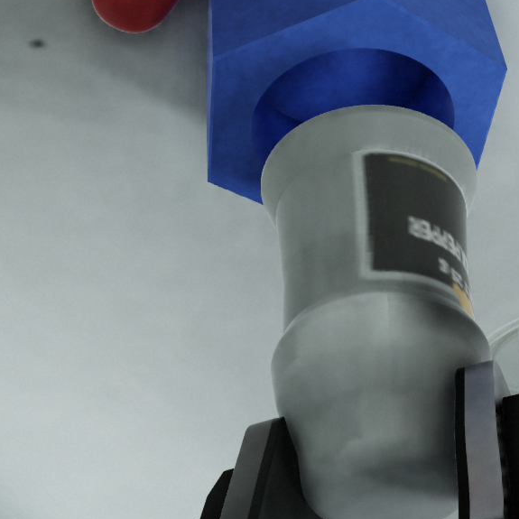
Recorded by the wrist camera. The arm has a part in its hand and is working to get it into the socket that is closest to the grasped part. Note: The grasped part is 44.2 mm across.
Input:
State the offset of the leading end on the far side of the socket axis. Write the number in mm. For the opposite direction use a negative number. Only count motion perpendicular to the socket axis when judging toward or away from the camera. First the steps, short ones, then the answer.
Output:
Leading end at [369, 182], socket at [353, 128]
Gap along the axis ≈ 18.8 mm
Pushed straight in, it lands at [359, 120]
Its miss has a component of 7.0 px to the near side
Scale that way ≈ 3.33 px/mm
Offset = 7.0 / 3.33 = 2.1 mm
=> -2.1
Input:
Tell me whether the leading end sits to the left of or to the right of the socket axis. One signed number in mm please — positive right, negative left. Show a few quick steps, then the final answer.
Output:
Leading end at [369, 182], socket at [353, 128]
Gap along the axis ≈ 18.8 mm
Pushed straight in, it lands at [359, 120]
Its miss has a component of 6.6 px right
Scale that way ≈ 4.57 px/mm
Offset = 6.6 / 4.57 = 1.4 mm
=> 1.4
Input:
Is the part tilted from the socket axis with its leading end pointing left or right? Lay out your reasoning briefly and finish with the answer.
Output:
Leading end at [369, 182]
50 mm back along its center line: [383, 390]
If it were straight, that would be at [402, 388]
The difference has a component of 19.6 px left
At about 5.76 px/mm, that's 19.6 / 5.76 = 3.4 mm
Its back end leans asin(3.4 / 50) = 4° that way, so its leading end points right
=> Right
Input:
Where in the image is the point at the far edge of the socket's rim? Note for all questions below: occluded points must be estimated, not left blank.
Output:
[364, 197]
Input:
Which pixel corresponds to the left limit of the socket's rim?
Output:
[252, 144]
